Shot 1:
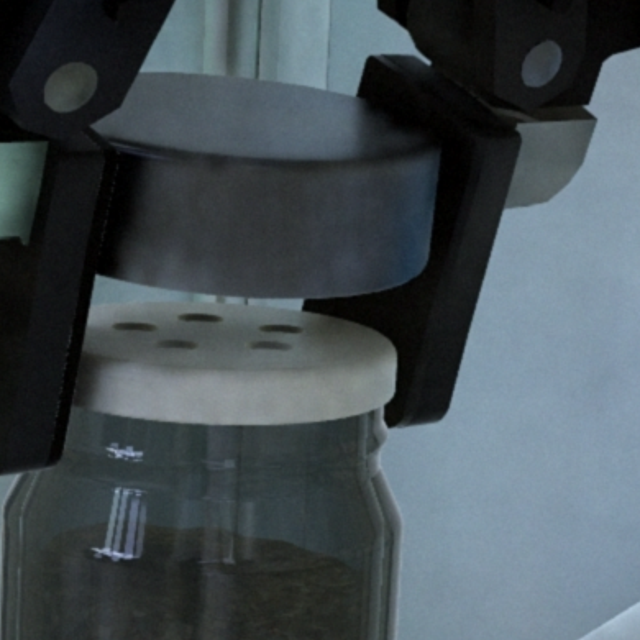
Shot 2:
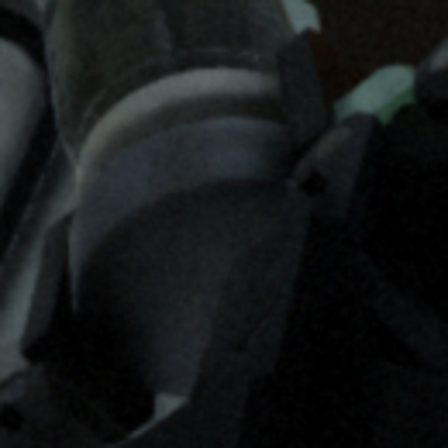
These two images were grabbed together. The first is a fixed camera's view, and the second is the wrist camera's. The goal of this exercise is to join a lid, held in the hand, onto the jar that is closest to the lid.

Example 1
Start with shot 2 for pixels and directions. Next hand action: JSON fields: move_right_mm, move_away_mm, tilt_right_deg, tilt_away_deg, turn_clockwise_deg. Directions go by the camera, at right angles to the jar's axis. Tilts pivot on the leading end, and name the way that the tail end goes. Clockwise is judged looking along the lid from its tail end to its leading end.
{"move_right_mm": 0.5, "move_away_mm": 0.0, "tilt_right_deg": 3, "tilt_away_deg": 5, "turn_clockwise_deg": 0}
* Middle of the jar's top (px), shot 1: [212, 332]
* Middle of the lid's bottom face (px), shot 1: [221, 243]
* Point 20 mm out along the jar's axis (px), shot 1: [220, 143]
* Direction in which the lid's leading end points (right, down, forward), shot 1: [-0.11, 0.96, 0.27]
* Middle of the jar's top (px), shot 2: [208, 189]
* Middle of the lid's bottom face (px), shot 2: [217, 234]
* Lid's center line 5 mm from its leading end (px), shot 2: [222, 257]
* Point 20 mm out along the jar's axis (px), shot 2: [236, 285]
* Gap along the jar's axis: 9.5 mm
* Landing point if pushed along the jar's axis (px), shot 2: [205, 190]
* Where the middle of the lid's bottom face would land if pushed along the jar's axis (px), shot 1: [217, 332]
